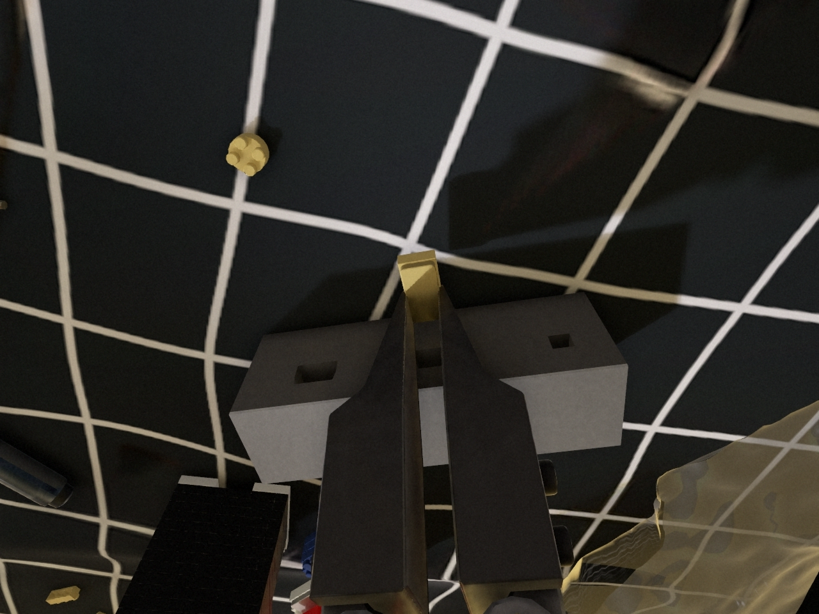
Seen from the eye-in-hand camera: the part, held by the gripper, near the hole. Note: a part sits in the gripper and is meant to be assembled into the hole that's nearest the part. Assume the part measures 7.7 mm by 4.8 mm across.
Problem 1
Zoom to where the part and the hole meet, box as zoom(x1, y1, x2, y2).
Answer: zoom(340, 220, 550, 430)
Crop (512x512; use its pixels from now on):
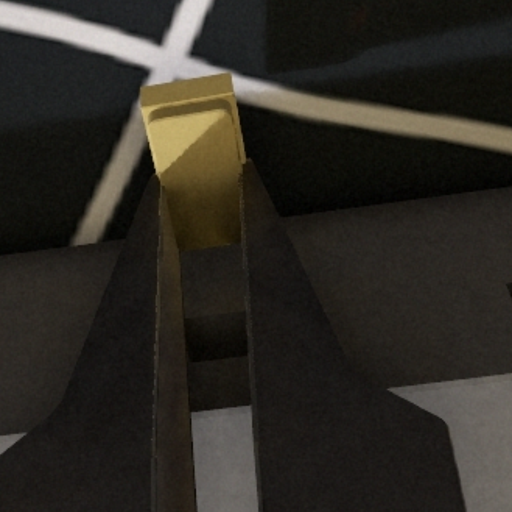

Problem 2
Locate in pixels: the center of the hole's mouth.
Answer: (233, 334)

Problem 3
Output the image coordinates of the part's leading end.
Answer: (214, 232)

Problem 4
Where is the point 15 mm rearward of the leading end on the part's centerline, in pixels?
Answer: (187, 100)

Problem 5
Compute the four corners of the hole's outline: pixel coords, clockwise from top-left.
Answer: (181, 318), (282, 305), (288, 350), (181, 364)

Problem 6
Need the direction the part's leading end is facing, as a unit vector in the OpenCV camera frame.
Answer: [0.18, 0.74, 0.65]

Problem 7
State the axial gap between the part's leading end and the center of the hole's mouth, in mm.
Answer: 9 mm

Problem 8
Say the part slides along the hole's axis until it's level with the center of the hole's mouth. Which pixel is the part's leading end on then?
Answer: (228, 313)

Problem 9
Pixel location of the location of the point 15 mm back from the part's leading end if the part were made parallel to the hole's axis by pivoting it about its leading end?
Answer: (190, 85)

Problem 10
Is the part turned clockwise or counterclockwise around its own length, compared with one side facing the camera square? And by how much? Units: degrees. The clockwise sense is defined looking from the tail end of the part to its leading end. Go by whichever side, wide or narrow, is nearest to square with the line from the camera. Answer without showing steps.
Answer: clockwise, 4°

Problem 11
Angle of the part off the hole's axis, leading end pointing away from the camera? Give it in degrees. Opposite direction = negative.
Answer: 9

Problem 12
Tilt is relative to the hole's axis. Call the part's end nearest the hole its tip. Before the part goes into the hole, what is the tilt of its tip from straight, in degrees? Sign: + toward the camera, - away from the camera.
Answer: -9°

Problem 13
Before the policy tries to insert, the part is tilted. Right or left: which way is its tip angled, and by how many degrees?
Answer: Right, 2 degrees

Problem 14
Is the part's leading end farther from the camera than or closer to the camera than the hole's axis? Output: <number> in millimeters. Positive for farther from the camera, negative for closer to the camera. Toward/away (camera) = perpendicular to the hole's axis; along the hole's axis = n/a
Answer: 3

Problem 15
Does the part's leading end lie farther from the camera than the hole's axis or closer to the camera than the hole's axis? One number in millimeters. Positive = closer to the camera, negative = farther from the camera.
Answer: -3

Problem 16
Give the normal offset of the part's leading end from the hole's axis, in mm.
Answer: 3 mm
